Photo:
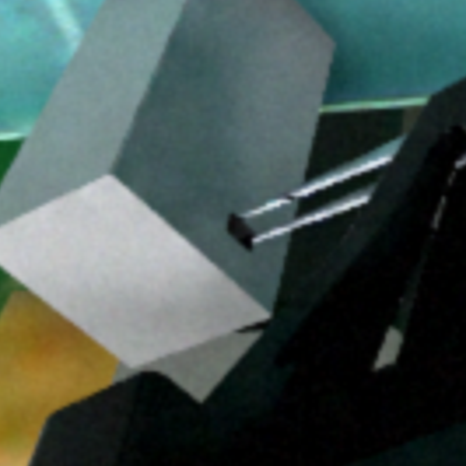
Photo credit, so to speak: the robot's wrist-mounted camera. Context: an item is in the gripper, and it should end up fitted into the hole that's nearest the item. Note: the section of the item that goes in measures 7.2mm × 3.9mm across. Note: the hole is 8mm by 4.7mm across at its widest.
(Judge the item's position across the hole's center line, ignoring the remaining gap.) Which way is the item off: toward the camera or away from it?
Toward the camera, 2 mm.
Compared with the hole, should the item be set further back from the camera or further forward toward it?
Further back
